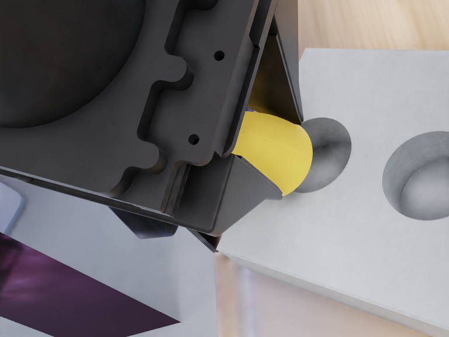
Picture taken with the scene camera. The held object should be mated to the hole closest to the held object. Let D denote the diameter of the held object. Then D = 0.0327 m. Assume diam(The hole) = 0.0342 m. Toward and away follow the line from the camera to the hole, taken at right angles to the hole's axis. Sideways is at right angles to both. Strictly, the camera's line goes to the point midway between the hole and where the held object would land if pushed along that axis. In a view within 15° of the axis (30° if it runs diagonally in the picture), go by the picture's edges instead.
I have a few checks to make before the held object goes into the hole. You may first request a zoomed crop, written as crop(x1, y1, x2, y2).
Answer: crop(210, 40, 430, 260)
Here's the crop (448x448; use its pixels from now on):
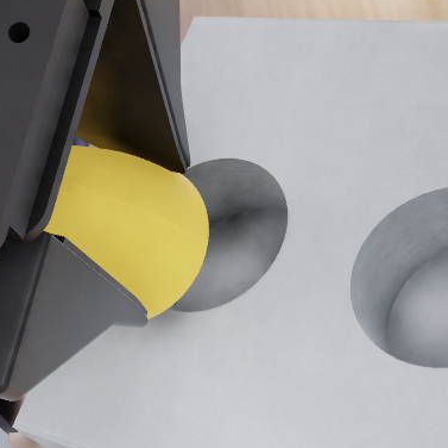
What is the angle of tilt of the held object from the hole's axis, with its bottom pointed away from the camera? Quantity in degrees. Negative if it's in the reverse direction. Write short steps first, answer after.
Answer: Bottom at [135, 243]
20 mm back along its center line: [81, 211]
If it were straight, that would be at [83, 194]
The difference has a component of 9.8 px toward the camera
At about 3.87 px/mm, that's 9.8 / 3.87 = 2.5 mm
Its top leans asin(2.5 / 20) = 7° that way, so its bottom points away from the camera
=> 7
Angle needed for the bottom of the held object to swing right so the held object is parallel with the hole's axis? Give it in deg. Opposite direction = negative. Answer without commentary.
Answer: -7
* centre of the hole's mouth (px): [205, 233]
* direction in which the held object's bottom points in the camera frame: [0.56, 0.28, 0.78]
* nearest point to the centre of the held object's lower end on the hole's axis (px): [189, 215]
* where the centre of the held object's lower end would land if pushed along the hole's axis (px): [152, 260]
